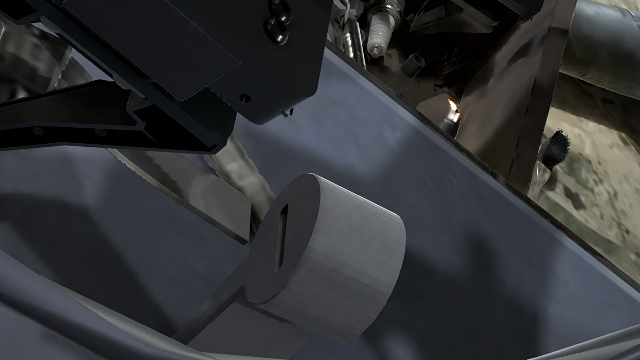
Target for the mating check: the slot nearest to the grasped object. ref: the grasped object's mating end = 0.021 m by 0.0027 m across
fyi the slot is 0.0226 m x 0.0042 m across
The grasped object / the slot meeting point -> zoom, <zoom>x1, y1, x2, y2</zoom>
<zoom>80, 50, 370, 340</zoom>
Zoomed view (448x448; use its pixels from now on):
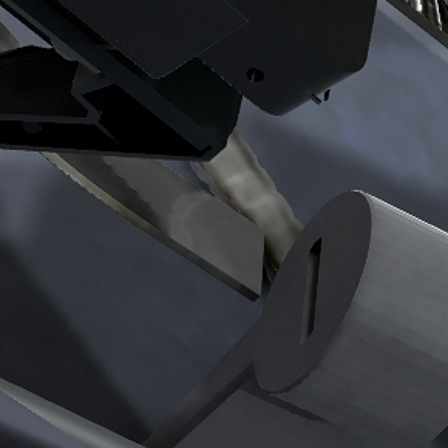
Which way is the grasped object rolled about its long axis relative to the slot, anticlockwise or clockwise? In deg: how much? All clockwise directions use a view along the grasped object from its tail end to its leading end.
13.0° anticlockwise
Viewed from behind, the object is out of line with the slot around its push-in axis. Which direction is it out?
Counterclockwise
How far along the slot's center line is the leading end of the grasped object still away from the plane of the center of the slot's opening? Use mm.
8.1 mm
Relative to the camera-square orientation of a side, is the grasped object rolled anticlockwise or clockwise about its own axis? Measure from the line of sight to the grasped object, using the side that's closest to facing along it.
Clockwise
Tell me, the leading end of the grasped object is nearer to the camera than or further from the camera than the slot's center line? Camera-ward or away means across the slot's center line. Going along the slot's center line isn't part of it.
Further
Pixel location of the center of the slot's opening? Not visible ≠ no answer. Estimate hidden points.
(311, 289)
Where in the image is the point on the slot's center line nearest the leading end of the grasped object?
(271, 271)
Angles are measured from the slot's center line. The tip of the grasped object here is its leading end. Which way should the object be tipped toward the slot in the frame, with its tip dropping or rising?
rising
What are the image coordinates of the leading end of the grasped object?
(262, 267)
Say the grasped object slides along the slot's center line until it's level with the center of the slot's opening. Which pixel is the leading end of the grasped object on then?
(301, 285)
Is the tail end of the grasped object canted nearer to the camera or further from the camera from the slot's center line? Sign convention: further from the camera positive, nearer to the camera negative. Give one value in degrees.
-0.7
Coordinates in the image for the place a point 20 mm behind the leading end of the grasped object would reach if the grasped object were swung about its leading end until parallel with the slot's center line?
(161, 219)
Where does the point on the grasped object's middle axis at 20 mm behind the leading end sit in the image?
(165, 212)
